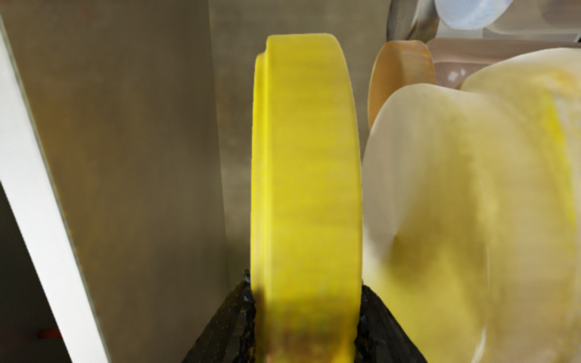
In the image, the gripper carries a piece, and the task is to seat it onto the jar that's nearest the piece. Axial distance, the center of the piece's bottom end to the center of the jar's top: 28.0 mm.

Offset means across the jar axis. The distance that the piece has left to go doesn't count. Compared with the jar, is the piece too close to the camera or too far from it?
Too close

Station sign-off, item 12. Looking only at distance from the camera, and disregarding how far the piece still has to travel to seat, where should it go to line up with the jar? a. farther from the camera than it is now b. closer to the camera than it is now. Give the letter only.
a

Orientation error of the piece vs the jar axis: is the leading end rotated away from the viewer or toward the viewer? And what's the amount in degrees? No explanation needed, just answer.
Toward, 1 deg

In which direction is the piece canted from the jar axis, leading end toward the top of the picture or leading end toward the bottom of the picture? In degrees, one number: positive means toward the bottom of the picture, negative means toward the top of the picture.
1

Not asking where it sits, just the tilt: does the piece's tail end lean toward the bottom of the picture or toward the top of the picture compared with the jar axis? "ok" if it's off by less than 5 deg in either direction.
ok

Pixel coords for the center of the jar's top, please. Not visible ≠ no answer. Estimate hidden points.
(392, 237)

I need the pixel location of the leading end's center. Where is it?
(319, 213)

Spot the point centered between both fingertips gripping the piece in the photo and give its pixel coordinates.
(302, 294)

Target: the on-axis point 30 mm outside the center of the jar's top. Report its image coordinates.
(312, 239)

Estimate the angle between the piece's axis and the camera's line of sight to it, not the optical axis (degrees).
82 deg

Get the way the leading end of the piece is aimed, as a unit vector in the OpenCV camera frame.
[1.00, 0.00, 0.06]

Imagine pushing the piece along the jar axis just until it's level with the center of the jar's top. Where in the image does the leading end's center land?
(396, 212)

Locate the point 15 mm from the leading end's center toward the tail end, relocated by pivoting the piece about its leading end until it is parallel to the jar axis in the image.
(277, 214)
